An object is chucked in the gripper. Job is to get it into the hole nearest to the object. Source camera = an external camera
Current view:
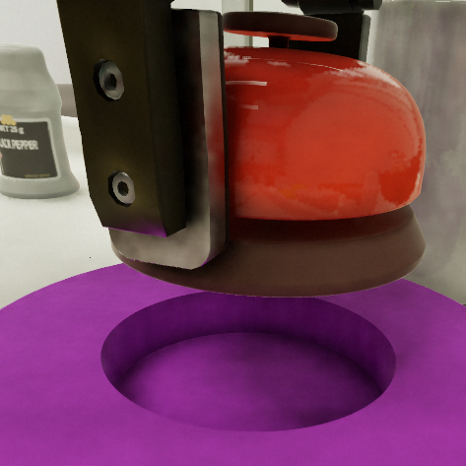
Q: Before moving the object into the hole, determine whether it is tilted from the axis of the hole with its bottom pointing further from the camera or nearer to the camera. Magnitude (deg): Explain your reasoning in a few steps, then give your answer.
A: If it were straight, the object would be seen about 72° from end-on
It's seen about 73° from end-on
Its top leans 73 - 72 = 1° further from the camera, so its bottom points nearer to the camera
=> 1 deg nearer
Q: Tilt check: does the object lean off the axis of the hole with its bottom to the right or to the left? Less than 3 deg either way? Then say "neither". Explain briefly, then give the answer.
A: Bottom at (268, 242)
30 mm back along its center line: (271, 98)
If it were straight, that would be at (273, 98)
The difference has a component of 1.2 px to the left
At about 4.86 px/mm, that's 1.2 / 4.86 = 0.2 mm
Its top leans asin(0.2 / 30) = 0° that way
=> neither
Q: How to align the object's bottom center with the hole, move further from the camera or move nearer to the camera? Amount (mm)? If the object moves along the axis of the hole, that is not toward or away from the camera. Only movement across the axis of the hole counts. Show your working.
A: Bottom at (268, 242), hole at (250, 345)
Gap along the axis ≈ 25.1 mm
Pushed straight in, it lands at (265, 337)
Its miss has a component of 8.7 px further from the camera
Scale that way ≈ 1.83 px/mm
Offset = 8.7 / 1.83 = 4.8 mm
=> 4.8 mm nearer
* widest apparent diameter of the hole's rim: 295 px
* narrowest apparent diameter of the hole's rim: 142 px
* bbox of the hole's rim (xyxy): [100, 289, 395, 431]
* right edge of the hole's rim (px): (393, 349)
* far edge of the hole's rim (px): (253, 289)
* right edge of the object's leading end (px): (418, 247)
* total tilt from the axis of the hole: 1 deg
